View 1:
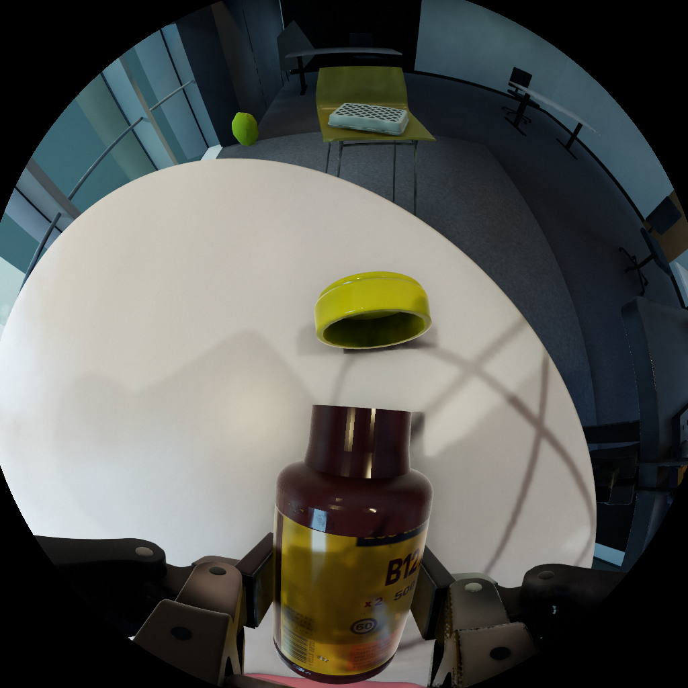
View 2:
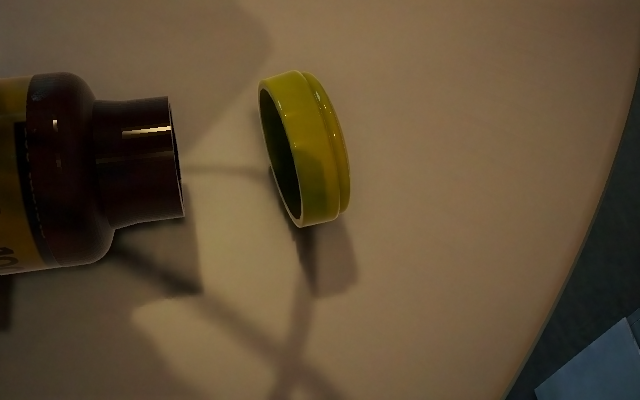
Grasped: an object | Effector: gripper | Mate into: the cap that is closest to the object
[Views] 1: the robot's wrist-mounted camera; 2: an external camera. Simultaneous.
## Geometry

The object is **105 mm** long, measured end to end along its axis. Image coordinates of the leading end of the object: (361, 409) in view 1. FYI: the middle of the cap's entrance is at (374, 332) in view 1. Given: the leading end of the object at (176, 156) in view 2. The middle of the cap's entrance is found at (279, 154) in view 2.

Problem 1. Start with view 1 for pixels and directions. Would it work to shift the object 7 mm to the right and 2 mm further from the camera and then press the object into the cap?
No. Swing the object's rear end 9° to the right, pivoting on its leading end. Then make that move, and push it straight in.
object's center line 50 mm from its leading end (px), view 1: (347, 552)
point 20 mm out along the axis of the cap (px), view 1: (380, 391)
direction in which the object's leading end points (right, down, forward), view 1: [0.09, -0.95, 0.29]
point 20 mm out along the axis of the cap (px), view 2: (205, 174)
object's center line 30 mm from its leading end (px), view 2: (56, 170)
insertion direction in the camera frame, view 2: [0.94, -0.27, 0.20]
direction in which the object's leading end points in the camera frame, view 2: [0.98, -0.13, 0.13]
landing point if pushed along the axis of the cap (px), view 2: (271, 131)
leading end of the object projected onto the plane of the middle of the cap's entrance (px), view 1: (355, 332)
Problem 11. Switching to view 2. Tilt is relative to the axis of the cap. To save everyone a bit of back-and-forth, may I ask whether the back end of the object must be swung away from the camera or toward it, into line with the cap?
Toward
